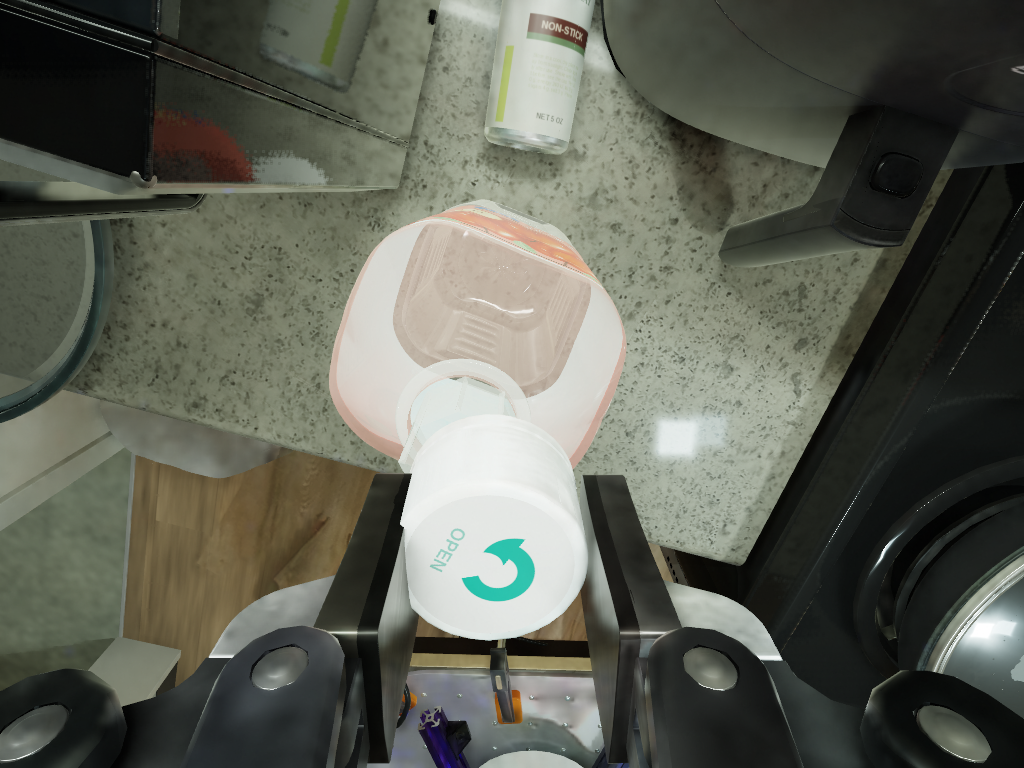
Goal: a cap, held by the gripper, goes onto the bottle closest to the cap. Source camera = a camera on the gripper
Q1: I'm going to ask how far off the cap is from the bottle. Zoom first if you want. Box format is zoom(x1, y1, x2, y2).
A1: zoom(320, 300, 670, 650)
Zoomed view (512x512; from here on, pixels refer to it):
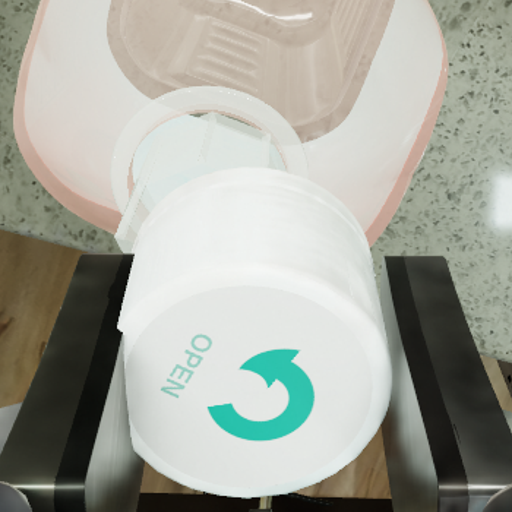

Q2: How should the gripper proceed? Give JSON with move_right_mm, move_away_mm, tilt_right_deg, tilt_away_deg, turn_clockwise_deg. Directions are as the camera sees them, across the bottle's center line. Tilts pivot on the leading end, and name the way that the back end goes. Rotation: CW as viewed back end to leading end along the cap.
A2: {"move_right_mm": -6.9, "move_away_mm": 1.3, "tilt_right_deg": -1, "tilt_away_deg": 0, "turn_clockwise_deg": 0}

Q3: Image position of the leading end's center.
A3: (251, 273)

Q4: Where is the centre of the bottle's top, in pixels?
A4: (205, 237)

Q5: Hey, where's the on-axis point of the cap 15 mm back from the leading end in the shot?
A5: (248, 343)

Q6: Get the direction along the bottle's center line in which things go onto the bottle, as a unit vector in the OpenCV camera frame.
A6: [0.01, -0.34, 0.94]

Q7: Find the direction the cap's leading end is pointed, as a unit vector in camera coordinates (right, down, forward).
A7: [-0.01, -0.35, 0.94]

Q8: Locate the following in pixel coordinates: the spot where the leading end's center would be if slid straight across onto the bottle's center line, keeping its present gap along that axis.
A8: (197, 274)

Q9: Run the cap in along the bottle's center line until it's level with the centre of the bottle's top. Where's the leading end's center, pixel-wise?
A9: (254, 236)
